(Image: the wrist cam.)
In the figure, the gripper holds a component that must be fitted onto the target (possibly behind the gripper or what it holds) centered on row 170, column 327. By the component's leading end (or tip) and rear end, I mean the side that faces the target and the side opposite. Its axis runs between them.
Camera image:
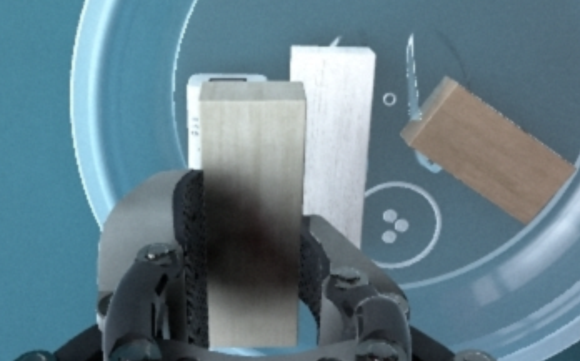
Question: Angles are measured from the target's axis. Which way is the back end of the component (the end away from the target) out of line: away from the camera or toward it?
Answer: Away from the camera
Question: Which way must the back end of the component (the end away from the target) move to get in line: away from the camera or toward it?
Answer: Toward it
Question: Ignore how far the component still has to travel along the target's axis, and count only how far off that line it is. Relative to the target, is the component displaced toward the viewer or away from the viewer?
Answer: Toward the viewer
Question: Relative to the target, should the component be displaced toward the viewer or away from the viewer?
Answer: Away from the viewer
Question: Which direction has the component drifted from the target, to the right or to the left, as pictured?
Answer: It has drifted to the left.
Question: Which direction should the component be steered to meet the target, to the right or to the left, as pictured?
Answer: It should be steered to the right.
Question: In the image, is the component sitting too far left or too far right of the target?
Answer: Left
